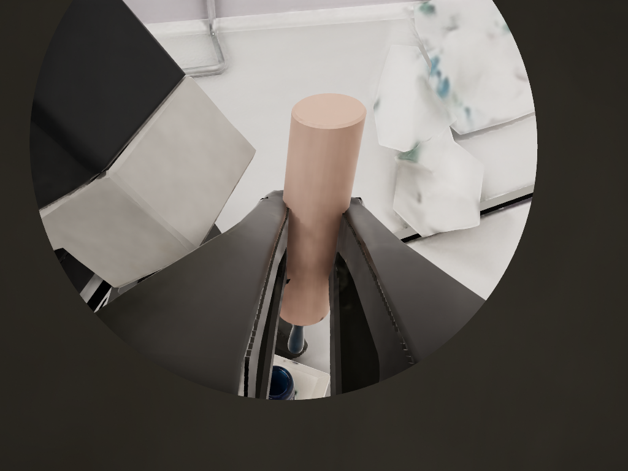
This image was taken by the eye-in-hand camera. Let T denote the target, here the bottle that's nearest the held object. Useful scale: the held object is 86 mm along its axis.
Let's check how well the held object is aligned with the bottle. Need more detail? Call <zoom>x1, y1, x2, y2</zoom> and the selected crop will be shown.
<zoom>180, 260, 340, 420</zoom>
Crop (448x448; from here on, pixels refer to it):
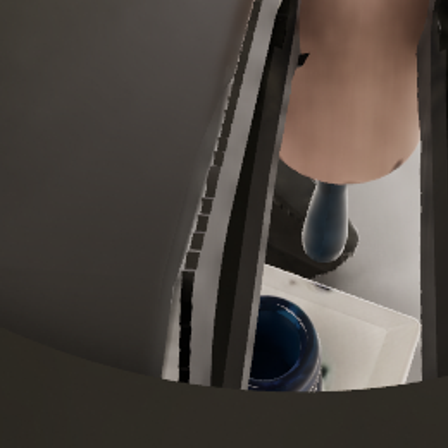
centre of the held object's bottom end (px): (322, 249)
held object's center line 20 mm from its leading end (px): (337, 145)
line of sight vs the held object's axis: 30.0°
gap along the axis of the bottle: 4 mm
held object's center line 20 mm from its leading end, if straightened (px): (335, 158)
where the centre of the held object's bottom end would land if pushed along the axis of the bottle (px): (320, 265)
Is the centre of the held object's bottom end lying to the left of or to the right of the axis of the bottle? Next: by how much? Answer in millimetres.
right, 5 mm
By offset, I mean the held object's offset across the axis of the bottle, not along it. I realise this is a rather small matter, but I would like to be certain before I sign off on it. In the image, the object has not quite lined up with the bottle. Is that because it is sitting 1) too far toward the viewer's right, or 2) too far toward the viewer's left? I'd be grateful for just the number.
1
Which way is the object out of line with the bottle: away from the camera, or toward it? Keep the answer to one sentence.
It is out of line away from the camera.
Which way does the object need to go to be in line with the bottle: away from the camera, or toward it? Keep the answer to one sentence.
It needs to go toward the camera.
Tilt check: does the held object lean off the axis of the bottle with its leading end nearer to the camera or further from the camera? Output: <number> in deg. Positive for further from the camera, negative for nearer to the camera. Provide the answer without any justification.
-4.3
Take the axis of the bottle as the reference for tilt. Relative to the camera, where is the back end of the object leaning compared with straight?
Away from the camera
